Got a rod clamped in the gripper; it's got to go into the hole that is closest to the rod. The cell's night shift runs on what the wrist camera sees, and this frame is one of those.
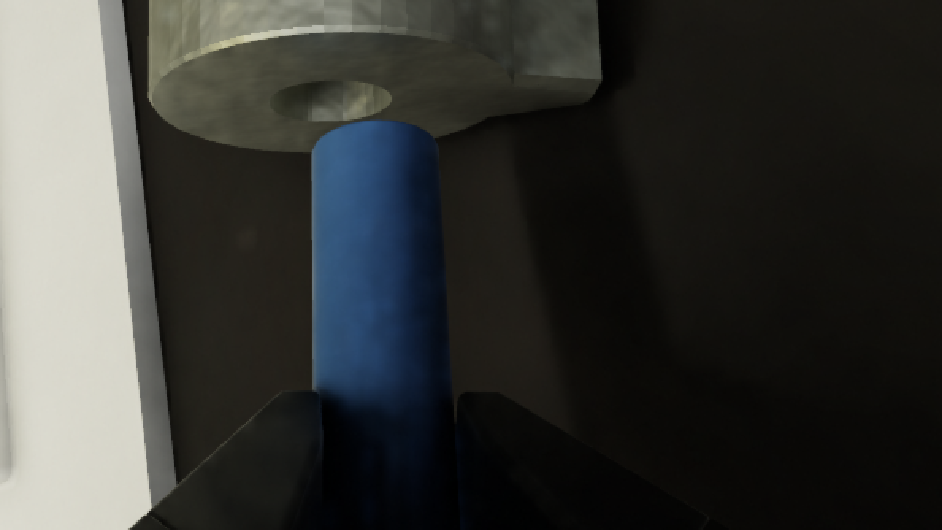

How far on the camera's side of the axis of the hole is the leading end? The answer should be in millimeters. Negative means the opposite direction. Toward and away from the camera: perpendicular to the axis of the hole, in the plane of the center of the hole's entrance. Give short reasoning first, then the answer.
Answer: Leading end at [374, 144], hole at [329, 102]
Gap along the axis ≈ 7.9 mm
Pushed straight in, it lands at [372, 79]
Its miss has a component of 20.8 px towards the camera
Scale that way ≈ 2.82 px/mm
Offset = 20.8 / 2.82 = 7.4 mm
=> 7.4
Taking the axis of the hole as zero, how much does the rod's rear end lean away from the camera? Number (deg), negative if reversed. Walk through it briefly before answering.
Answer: If it were straight, the rod would be seen about 73° from end-on
It's seen about 60° from end-on
Its rear end leans 73 - 60 = 13° towards the camera, so its leading end points away from the camera
=> -13
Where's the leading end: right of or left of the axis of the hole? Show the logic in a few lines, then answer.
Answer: Leading end at [374, 144], hole at [329, 102]
Gap along the axis ≈ 7.9 mm
Pushed straight in, it lands at [372, 79]
Its miss has a component of 43.1 px right
Scale that way ≈ 8.35 px/mm
Offset = 43.1 / 8.35 = 5.2 mm
=> Right
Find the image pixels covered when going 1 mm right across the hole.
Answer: 8.1
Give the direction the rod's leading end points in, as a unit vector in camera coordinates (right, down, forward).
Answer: [0.01, -0.93, 0.37]
